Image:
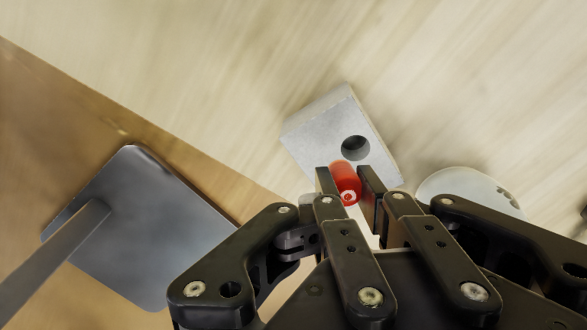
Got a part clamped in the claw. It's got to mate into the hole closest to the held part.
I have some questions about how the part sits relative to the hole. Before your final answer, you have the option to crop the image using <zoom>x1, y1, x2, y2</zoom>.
<zoom>240, 100, 370, 230</zoom>
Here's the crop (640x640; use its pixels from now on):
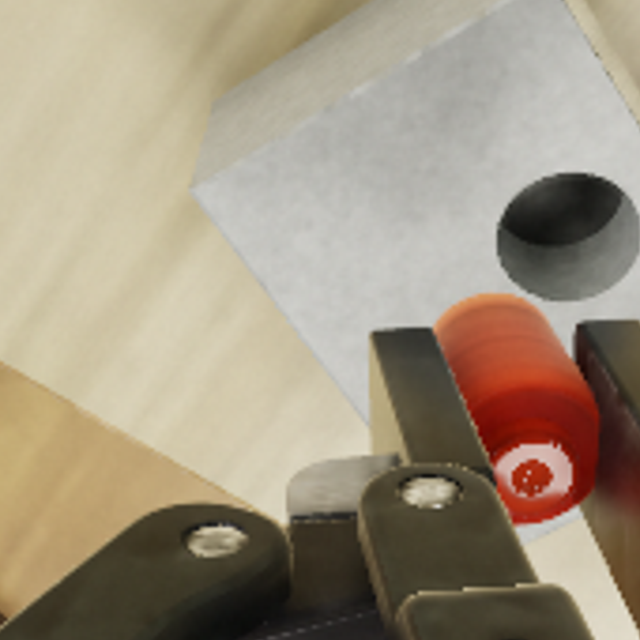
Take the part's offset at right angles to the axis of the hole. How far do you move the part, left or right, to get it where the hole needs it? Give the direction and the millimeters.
12.1 mm right
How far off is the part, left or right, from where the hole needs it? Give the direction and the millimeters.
12.1 mm left
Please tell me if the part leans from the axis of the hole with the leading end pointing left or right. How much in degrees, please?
6 deg left
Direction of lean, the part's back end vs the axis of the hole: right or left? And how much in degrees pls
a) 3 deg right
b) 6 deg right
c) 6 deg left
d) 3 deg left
b
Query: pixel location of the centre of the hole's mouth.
(568,238)
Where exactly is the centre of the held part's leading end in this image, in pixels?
(489,348)
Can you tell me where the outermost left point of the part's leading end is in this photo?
(424,362)
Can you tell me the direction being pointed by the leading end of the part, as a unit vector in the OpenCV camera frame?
[-0.03, -0.47, 0.88]
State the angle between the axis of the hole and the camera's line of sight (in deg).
27
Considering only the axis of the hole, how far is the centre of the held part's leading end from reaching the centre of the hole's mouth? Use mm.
23.8 mm
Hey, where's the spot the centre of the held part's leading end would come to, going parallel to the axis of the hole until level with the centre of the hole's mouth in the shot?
(479,259)
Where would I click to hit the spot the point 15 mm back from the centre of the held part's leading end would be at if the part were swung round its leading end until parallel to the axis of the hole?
(496,415)
